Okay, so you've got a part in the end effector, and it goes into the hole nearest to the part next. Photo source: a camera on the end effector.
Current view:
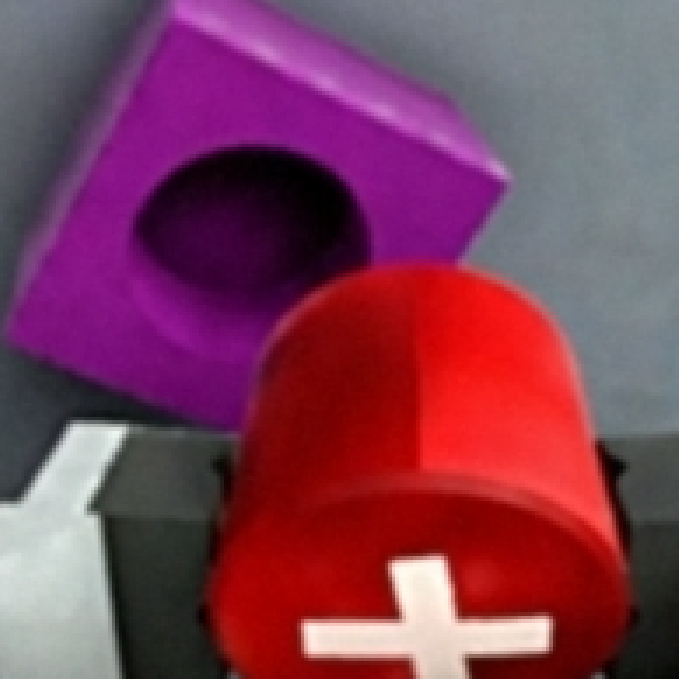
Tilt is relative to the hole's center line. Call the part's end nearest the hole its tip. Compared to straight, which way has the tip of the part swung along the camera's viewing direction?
Away from the camera

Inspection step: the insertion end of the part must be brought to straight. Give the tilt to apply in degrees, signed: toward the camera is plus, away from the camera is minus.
3°

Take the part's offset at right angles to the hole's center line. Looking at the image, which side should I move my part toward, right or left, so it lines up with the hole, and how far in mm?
Left, 13 mm

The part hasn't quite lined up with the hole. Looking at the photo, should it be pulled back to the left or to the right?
It should be pulled back to the left.

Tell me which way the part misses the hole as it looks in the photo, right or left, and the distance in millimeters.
Right, 13 millimeters

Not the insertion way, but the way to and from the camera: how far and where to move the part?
2 mm farther from the camera

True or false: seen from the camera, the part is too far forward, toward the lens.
True

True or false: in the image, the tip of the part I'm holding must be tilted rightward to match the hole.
False

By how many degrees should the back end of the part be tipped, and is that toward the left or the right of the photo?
12°, toward the right.
